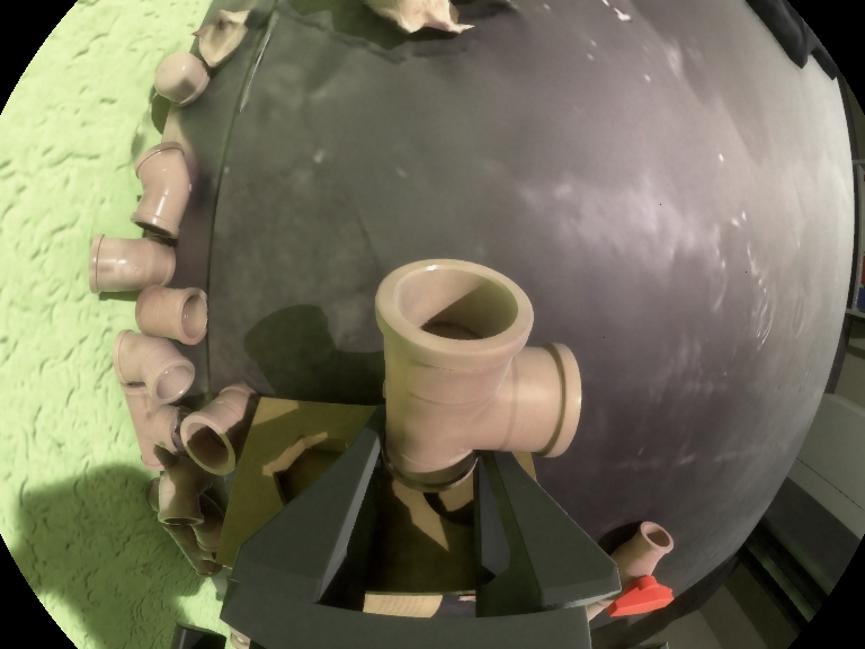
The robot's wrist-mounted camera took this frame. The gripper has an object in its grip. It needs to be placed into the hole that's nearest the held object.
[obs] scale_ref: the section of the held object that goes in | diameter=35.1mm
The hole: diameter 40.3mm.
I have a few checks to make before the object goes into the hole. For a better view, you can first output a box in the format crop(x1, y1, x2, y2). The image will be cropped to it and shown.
crop(200, 249, 600, 649)
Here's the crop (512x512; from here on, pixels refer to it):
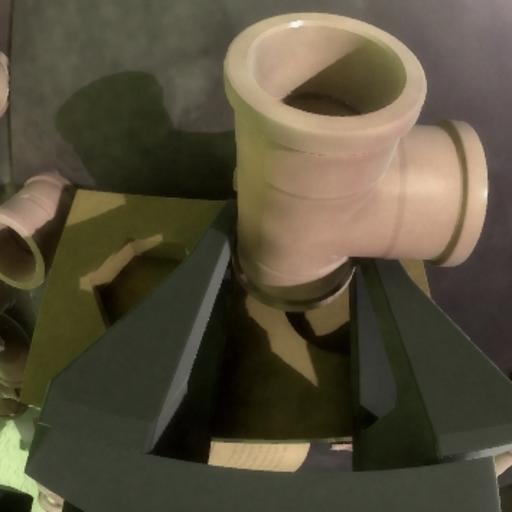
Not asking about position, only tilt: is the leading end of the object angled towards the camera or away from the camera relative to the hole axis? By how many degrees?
0 deg
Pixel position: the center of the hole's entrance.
(345, 295)
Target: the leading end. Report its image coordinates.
(293, 256)
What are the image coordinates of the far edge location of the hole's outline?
(359, 244)
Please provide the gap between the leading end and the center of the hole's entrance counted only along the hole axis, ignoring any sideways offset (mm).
16 mm
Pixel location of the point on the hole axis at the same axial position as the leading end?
(355, 273)
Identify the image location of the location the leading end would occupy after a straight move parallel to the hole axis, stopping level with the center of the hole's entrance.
(289, 280)
